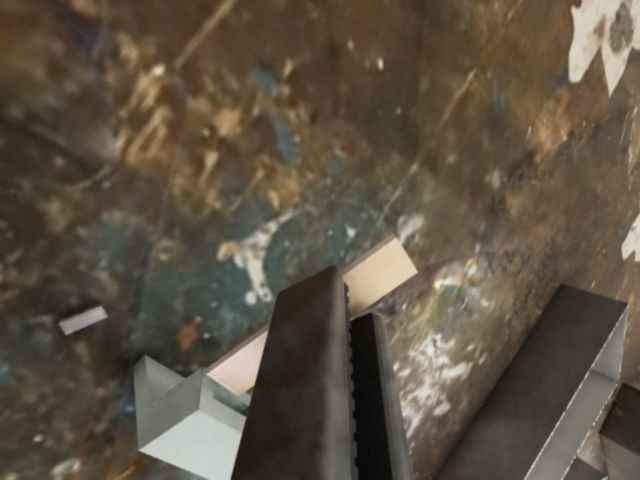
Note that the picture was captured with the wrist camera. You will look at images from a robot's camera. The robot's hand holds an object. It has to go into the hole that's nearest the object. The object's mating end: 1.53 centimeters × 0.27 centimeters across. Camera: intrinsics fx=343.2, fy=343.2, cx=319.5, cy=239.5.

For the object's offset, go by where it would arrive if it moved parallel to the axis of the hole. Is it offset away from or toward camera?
Toward
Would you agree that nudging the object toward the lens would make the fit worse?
Yes
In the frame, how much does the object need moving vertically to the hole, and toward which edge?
7.1 mm, toward the bottom edge
